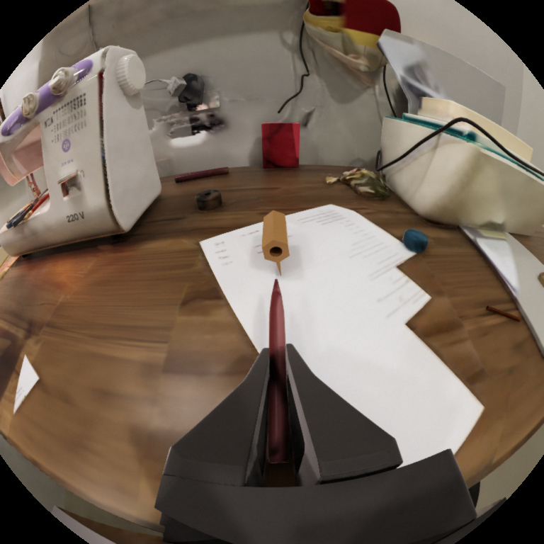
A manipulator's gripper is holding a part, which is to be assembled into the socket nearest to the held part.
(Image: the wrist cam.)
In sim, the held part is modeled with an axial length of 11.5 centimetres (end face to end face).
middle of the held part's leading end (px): [276, 279]
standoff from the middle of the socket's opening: 32.8 mm
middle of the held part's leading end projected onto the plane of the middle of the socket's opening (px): [275, 251]
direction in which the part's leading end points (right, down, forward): [0.00, -0.67, 0.74]
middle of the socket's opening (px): [275, 251]
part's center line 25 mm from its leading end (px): [276, 307]
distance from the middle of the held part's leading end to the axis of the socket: 0.4 mm
